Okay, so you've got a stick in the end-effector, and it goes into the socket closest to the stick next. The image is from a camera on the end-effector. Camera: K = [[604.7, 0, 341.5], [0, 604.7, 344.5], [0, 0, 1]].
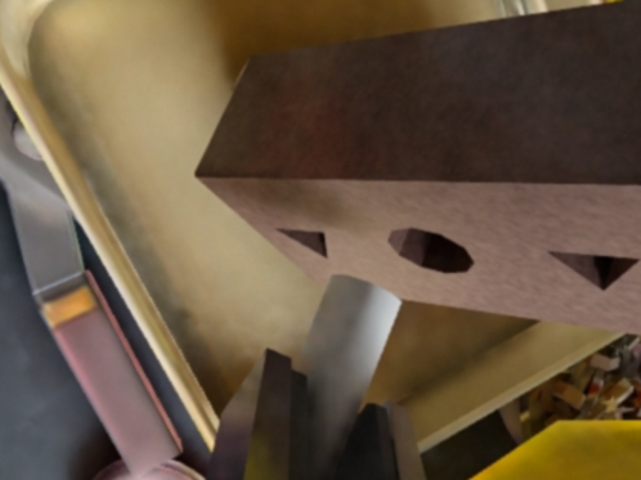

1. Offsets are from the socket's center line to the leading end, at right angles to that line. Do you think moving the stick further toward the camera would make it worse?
Yes
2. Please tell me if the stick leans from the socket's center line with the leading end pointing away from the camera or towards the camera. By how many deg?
Towards, 5 deg
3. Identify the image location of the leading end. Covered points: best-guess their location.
(365, 290)
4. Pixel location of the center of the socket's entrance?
(430, 251)
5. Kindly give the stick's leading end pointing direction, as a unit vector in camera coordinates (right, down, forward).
[0.37, -0.92, 0.13]
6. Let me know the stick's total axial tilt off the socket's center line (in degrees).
5 deg
